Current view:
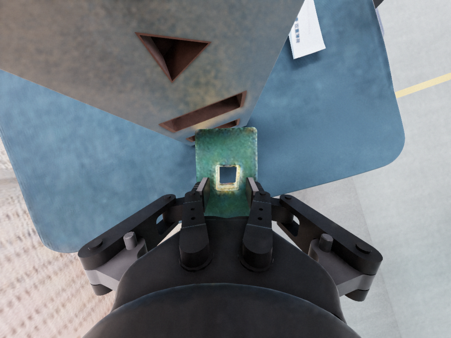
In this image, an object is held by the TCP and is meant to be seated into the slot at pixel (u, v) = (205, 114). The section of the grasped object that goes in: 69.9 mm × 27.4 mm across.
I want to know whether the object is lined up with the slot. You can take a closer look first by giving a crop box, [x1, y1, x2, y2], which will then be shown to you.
[130, 40, 340, 250]
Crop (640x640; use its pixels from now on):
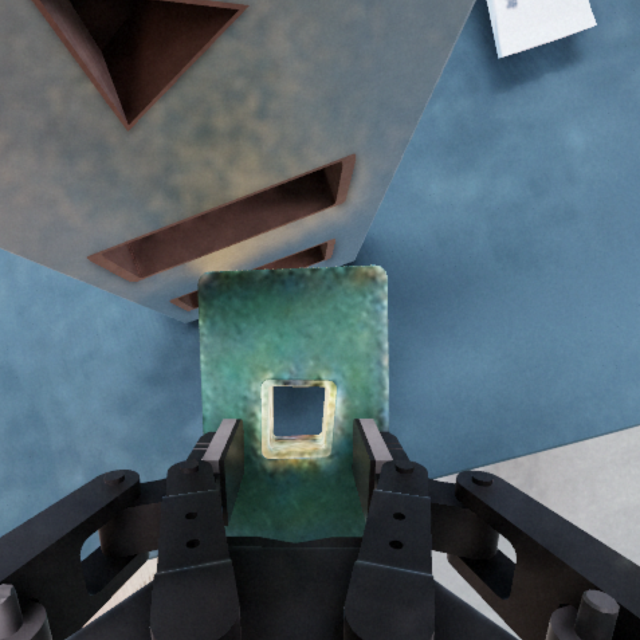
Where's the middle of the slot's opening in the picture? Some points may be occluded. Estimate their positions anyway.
(229, 226)
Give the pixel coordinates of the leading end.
(293, 272)
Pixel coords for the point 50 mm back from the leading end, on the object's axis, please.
(296, 398)
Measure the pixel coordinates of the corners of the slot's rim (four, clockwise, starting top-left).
(98, 254), (344, 160), (335, 204), (140, 278)
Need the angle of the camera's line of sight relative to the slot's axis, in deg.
69°
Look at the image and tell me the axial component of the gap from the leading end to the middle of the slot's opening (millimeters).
12 mm
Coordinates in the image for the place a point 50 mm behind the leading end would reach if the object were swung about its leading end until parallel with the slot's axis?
(336, 392)
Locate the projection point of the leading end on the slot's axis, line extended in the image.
(243, 264)
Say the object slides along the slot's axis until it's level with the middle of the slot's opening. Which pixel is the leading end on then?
(282, 241)
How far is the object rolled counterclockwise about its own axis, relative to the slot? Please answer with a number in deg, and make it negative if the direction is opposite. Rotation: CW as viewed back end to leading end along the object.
1
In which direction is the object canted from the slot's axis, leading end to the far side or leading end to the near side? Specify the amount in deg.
near side, 5°
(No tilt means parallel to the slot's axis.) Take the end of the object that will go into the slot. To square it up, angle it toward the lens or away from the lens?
Away from the lens
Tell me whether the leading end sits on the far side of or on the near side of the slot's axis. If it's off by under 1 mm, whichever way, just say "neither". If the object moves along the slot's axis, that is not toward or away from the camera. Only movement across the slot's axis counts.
far side
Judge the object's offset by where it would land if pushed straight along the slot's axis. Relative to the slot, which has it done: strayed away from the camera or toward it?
away
